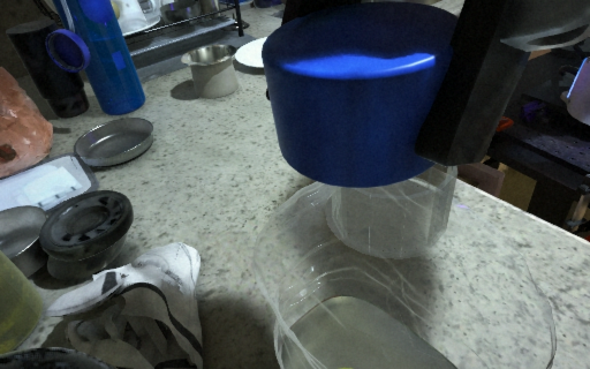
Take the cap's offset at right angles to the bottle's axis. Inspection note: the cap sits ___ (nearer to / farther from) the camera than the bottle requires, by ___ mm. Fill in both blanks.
Nearer to, 11 mm
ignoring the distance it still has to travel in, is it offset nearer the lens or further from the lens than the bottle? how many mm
nearer the lens, 11 mm
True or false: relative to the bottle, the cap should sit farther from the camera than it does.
True
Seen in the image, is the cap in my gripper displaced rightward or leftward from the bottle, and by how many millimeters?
Leftward, 8 mm
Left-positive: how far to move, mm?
-8 mm
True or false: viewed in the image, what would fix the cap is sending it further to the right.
True
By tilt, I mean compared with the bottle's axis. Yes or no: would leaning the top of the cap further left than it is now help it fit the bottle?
no
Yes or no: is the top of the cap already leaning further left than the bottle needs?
yes
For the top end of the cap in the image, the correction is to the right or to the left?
right
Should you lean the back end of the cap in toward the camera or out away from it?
away
